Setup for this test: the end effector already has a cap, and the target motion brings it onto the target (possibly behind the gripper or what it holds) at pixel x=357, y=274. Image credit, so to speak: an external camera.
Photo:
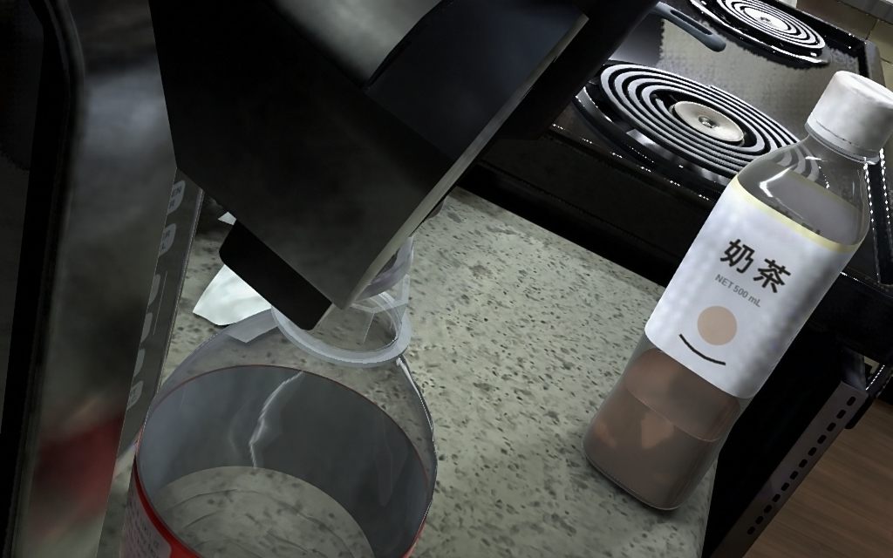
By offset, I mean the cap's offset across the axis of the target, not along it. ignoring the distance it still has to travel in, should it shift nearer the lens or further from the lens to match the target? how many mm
further from the lens, 4.2 mm
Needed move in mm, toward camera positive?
-4.2 mm
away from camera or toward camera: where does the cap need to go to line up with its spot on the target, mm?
away from camera, 4.2 mm
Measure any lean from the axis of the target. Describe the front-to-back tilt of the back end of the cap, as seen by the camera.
Leaning toward the camera
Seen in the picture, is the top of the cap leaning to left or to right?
left
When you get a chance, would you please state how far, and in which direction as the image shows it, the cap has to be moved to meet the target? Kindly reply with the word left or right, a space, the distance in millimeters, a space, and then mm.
right 4.6 mm
